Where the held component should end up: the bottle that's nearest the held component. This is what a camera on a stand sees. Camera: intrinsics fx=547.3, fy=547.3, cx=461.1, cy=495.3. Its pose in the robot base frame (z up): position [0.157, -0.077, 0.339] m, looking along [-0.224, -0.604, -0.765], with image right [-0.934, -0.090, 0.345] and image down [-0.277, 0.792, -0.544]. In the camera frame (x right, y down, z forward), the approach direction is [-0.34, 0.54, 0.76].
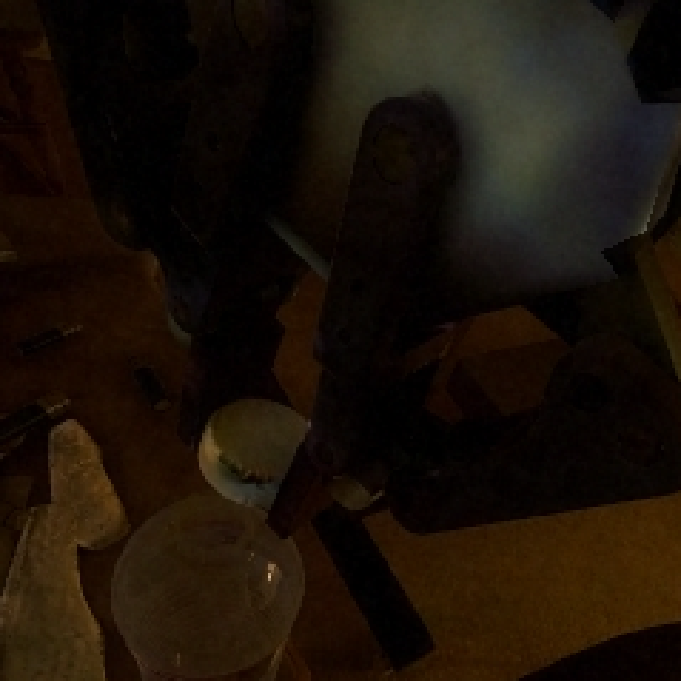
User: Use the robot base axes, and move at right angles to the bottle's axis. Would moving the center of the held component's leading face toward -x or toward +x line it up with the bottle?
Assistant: +x

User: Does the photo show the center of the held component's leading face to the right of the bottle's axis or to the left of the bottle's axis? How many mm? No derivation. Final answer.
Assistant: 10.9 mm right

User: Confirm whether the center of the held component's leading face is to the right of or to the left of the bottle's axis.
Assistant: Right

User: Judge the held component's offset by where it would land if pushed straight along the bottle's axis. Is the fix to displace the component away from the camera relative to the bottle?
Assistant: Yes

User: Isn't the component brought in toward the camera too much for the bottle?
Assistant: Yes

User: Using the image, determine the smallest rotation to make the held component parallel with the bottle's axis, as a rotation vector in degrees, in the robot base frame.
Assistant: [-4, 10, 0]

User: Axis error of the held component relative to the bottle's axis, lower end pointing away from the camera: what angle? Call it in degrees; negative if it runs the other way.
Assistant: -1

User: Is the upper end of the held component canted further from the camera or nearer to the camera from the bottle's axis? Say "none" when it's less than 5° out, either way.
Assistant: none

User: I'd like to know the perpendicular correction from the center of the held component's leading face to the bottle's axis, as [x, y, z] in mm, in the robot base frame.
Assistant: [11.1, 0.8, 0.0]

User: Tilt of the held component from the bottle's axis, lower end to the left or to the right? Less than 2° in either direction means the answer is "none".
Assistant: Left
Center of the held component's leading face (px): [257, 463]
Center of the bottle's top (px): [213, 520]
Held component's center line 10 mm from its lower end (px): [267, 440]
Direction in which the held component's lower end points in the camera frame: [-0.51, 0.54, 0.67]
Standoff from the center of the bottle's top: 34.3 mm
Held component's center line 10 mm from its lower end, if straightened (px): [260, 439]
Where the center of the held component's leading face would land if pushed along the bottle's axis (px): [251, 527]
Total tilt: 11°
